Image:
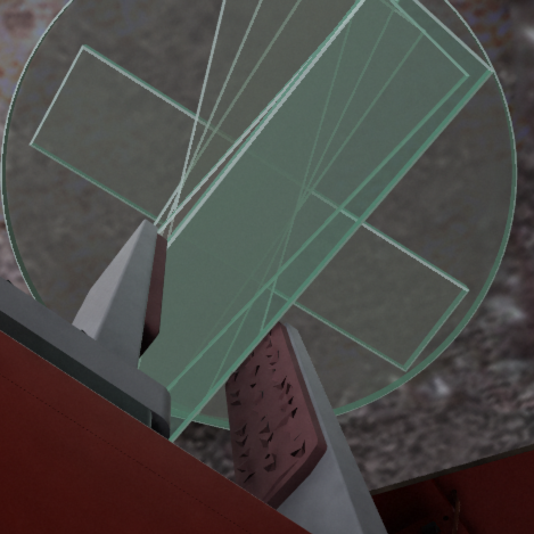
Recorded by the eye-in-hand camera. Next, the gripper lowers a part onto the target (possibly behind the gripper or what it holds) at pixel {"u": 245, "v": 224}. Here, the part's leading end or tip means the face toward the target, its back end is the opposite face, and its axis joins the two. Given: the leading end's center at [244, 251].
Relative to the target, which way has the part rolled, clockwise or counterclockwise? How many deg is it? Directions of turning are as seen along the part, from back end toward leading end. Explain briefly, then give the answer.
Across its leading end, its midline runs from [83, 445] to [435, 21]
Matched to the target, that would run from [75, 439] to [443, 29]
So it's rolled about 2° counterclockwise
Final answer: 2 degrees counterclockwise

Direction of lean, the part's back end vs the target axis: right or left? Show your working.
Leading end at [244, 251]
10 mm back along its center line: [246, 266]
If it were straight, that would be at [243, 265]
The difference has a component of 3.5 px right
At about 4.9 px/mm, that's 3.5 / 4.9 = 0.7 mm
Its back end leans asin(0.7 / 10) = 4° that way, so its leading end points left
Final answer: Right
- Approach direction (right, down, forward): [0.02, -0.32, 0.95]
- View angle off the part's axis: 18 degrees
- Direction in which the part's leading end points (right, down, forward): [-0.05, -0.33, 0.94]
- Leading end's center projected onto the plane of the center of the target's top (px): [246, 225]
